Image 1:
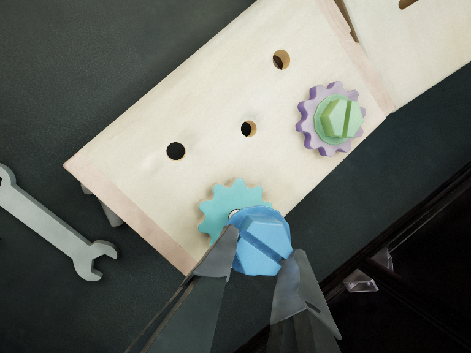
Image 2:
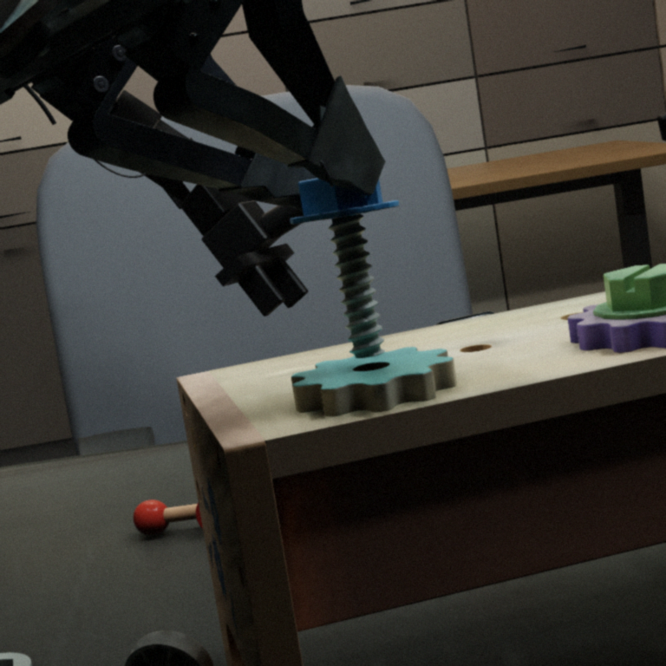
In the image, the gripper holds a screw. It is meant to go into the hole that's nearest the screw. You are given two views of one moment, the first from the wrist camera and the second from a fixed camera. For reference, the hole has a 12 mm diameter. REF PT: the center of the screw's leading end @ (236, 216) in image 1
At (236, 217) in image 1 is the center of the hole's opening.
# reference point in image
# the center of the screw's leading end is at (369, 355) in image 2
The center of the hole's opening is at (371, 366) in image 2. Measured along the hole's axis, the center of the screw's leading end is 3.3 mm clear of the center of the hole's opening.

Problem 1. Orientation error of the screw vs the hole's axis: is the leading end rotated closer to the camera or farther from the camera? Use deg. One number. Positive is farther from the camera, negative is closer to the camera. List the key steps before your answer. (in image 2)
If it were straight, the screw would be seen about 79° from end-on
It's seen about 83° from end-on
Its tail end leans 83 - 79 = 4° farther from the camera, so its leading end points closer to the camera
Answer: -4
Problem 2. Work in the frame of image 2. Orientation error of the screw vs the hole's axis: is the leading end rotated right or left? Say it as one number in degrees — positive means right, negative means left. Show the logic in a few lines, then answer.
Leading end at (369, 355)
50 mm back along its center line: (343, 201)
If it were straight, that would be at (344, 201)
The difference has a component of 1.5 px left
At about 3.16 px/mm, that's 1.5 / 3.16 = 0.5 mm
Its tail end leans asin(0.5 / 50) = 1° that way, so its leading end points right
Answer: +1
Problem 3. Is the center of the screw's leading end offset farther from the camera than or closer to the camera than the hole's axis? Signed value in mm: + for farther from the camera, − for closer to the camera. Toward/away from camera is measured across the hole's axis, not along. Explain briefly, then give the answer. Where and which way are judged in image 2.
Image 2: leading end at (369, 355), hole at (371, 366)
Image 1: leading end at (236, 216), hole at (236, 217)
Let g be the gap along the axis, d the offset away from image 2's camera, and s the offset to the right in image 2
s ≈ -0.1 mm
In image 2 it looks 3.6 mm out along the axis: 0.98 g + 0.2 d = 3.6
In image 1 it looks -0.4 mm out along the axis: 0.38 g - 0.91 d + 0.17 s = -0.4
Solving: g = 3.3 mm, d = 1.8 mm
Answer: +1.8
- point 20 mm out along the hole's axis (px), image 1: (245, 227)
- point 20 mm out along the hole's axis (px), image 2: (361, 305)
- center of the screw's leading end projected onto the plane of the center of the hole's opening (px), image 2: (370, 365)
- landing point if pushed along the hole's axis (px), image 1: (235, 215)
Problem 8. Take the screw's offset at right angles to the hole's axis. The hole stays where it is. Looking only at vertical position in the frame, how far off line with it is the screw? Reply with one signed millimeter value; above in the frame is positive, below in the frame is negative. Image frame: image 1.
+1.5 mm
